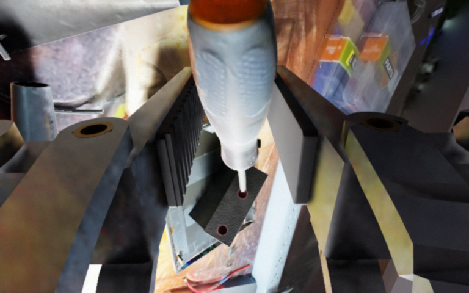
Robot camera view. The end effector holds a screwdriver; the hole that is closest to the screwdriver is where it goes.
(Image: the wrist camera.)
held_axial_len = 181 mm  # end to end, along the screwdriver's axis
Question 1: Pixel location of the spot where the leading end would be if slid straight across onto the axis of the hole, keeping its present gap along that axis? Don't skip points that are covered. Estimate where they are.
(242, 193)

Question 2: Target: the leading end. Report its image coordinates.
(243, 191)

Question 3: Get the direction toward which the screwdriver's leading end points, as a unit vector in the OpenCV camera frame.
[0.04, 0.45, 0.89]

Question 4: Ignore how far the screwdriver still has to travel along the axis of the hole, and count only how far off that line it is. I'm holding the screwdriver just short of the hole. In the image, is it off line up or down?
up

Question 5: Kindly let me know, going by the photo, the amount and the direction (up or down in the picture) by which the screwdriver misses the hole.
Up, 2.2 mm

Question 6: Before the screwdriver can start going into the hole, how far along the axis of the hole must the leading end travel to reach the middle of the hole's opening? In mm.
Can't tell exactly when looking along the axis: about 0 to 9 mm. A look from the side would help.

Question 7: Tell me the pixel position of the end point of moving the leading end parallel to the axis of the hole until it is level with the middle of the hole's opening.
(243, 191)

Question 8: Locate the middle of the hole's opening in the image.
(242, 193)

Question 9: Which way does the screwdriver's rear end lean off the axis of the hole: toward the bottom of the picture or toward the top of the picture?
Up

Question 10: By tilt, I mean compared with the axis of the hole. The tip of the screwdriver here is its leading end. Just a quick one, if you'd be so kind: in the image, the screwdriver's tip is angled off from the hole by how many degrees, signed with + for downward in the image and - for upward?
+8°

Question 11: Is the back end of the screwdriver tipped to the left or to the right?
left

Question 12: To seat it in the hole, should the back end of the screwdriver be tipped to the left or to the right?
right

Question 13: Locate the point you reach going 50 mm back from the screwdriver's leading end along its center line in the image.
(242, 171)

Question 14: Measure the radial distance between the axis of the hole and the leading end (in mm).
2.3 mm
